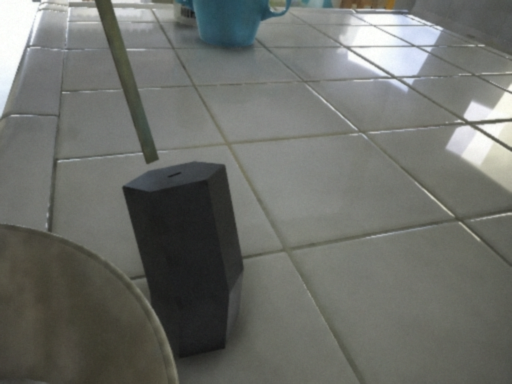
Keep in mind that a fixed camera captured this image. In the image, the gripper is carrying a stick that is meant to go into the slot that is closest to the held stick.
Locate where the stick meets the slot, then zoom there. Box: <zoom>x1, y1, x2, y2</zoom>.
<zoom>110, 80, 220, 190</zoom>
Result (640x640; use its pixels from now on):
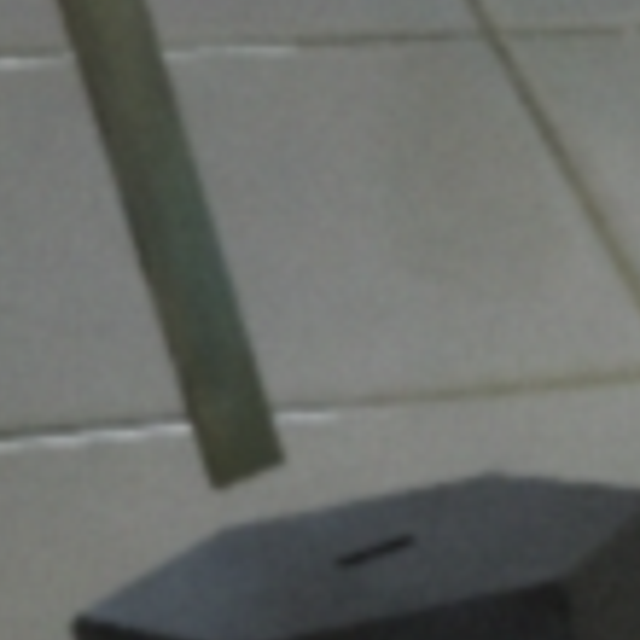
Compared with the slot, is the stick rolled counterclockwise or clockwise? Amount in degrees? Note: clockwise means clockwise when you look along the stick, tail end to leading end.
Can't tell exactly from this view: somewhere between 8.0° clockwise and 25.0° counterclockwise. I'd look again from closer, or from another side.
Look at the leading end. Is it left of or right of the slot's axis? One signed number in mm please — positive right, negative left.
-6
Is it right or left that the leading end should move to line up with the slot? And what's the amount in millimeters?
Right, 6 mm
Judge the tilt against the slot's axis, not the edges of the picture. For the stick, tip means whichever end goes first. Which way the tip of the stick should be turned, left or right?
It should be turned to the left.
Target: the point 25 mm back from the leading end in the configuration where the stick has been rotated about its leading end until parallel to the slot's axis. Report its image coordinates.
(149, 55)
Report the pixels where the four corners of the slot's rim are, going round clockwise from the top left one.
(328, 563), (405, 536), (424, 539), (347, 566)
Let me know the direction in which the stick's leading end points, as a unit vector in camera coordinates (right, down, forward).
[0.19, 0.91, 0.38]
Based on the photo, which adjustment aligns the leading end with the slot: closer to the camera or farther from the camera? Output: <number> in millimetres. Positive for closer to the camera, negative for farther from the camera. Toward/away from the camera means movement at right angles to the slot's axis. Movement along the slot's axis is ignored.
5
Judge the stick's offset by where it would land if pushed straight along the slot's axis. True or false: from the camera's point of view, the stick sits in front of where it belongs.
False
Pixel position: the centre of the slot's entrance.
(376, 551)
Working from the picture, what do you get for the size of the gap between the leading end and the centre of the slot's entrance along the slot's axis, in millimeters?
5 mm
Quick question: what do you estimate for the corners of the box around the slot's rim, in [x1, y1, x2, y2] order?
[328, 536, 424, 566]
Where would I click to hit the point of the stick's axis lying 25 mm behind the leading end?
(121, 63)
